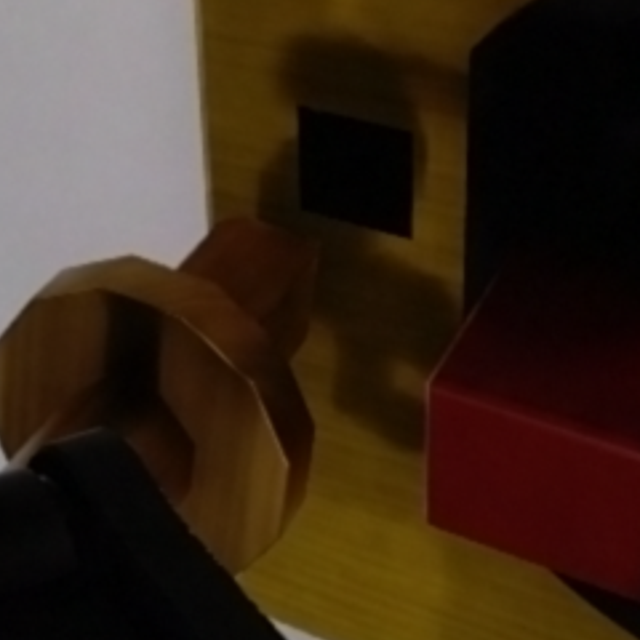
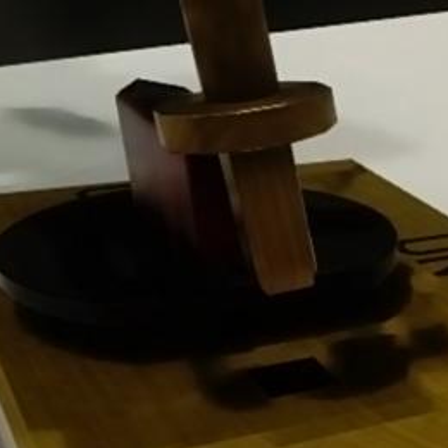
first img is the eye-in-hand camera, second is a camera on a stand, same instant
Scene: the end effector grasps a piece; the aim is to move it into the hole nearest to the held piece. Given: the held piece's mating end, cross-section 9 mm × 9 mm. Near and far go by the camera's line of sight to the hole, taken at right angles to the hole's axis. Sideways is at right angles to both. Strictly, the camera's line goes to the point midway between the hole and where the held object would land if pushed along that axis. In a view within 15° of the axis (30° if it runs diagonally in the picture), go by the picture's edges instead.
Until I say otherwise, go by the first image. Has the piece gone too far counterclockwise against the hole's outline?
No

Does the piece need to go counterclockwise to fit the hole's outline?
Yes

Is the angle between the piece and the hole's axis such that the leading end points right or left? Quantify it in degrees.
1 degree left

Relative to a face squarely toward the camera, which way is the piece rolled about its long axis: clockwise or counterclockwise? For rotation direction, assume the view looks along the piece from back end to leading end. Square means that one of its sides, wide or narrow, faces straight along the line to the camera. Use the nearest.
counterclockwise

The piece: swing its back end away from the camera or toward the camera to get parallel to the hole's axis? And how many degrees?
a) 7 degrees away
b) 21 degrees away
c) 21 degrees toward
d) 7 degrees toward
a

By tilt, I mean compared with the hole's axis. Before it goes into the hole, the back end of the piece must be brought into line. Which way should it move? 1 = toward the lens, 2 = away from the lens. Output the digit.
2

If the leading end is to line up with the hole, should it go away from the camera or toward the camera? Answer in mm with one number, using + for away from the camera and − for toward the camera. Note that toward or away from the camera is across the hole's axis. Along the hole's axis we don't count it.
-0.3
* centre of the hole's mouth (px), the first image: (354, 172)
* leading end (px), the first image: (277, 261)
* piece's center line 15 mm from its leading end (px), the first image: (202, 353)
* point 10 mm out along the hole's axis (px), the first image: (307, 227)
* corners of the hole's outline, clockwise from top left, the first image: (302, 111), (407, 136), (406, 233), (305, 205)
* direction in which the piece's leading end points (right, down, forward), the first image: [0.42, -0.31, 0.85]
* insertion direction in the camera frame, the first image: [0.49, -0.38, 0.78]
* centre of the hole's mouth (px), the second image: (292, 376)
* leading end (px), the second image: (285, 285)
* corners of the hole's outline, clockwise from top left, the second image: (249, 370), (311, 358), (336, 383), (272, 396)
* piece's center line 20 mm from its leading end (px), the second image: (254, 149)
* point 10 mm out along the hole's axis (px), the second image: (286, 318)
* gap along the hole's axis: 15.4 mm
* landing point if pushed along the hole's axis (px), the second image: (294, 377)
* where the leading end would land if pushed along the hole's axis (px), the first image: (352, 174)
